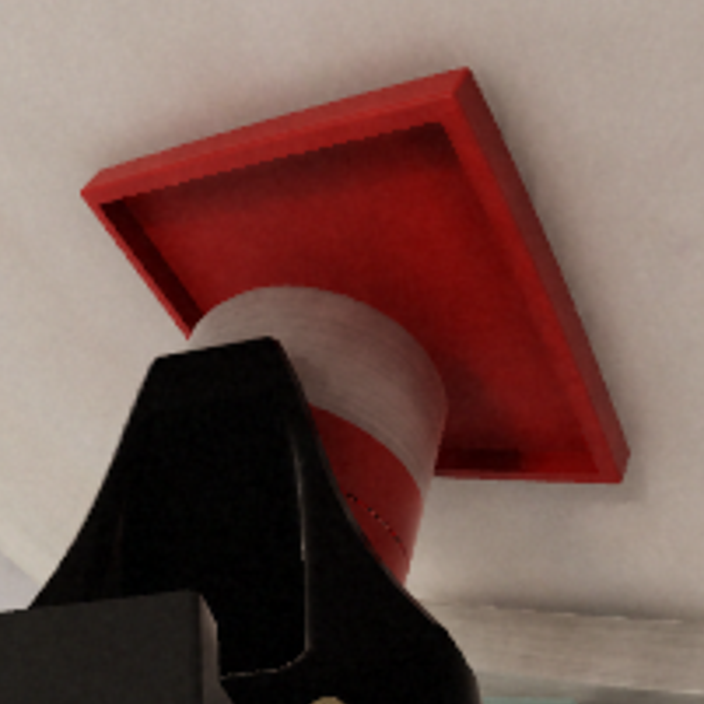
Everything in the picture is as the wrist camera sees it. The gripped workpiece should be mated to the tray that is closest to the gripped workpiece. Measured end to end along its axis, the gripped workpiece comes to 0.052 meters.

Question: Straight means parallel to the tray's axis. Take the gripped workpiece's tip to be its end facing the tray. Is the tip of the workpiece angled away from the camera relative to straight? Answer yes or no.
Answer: yes
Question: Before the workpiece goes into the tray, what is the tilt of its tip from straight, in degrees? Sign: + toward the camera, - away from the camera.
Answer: -5.6°
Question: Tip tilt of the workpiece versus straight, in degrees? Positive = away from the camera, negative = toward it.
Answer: +5.6°
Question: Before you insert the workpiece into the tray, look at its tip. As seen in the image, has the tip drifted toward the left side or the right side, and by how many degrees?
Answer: The left side, 8.6 degrees
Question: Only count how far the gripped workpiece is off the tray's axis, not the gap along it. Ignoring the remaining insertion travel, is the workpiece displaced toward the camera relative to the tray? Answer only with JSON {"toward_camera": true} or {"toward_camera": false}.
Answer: {"toward_camera": false}
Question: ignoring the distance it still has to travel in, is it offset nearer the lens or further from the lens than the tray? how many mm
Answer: further from the lens, 6 mm
